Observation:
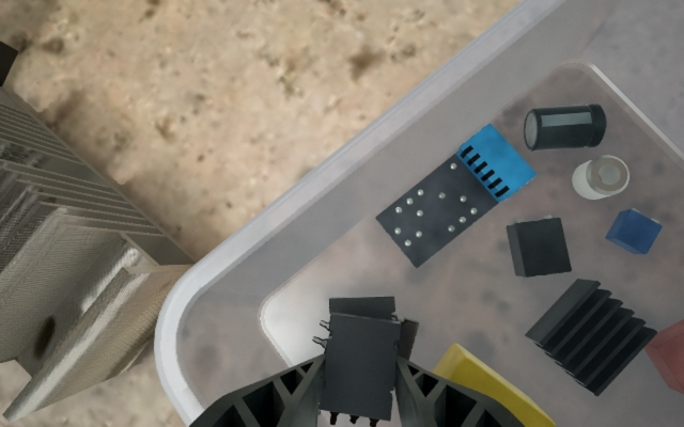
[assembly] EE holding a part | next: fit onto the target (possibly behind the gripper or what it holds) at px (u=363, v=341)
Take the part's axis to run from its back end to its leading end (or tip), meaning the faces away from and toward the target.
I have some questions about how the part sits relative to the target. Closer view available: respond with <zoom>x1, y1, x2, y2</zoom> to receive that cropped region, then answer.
<zoom>250, 197, 480, 427</zoom>
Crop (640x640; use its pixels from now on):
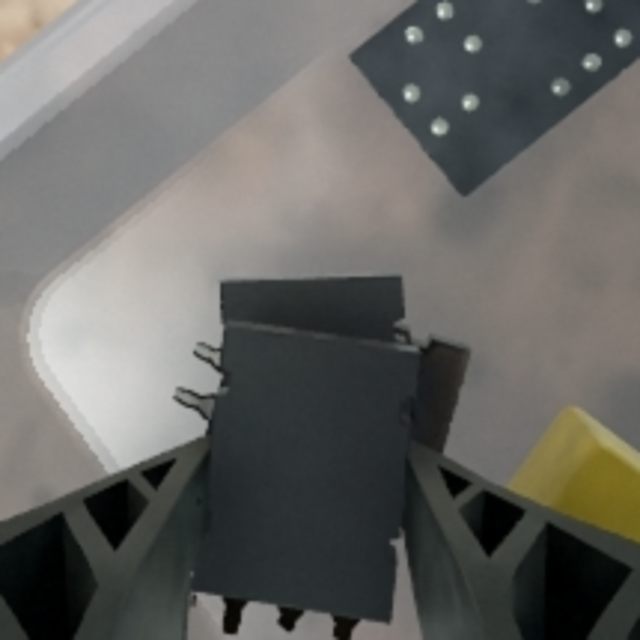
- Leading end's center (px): (307, 459)
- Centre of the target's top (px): (316, 402)
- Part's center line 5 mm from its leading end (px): (305, 472)
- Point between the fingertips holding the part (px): (306, 458)
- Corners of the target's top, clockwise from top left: (218, 280), (403, 274), (418, 528), (228, 530)
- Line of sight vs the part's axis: 14°
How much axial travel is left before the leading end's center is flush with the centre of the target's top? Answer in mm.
Unclear from nearly end-on: about 0 to 12 mm. A look from the side would settle it.
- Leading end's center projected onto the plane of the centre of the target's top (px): (309, 451)
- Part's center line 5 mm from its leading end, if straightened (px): (304, 473)
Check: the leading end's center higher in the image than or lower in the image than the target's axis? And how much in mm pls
Lower, 5.1 mm
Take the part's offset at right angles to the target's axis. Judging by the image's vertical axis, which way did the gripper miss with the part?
Down
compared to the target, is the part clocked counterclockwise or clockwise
clockwise
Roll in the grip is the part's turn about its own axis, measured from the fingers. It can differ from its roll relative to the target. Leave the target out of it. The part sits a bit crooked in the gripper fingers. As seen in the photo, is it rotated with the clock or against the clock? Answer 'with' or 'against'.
with
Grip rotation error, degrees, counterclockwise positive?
-7°
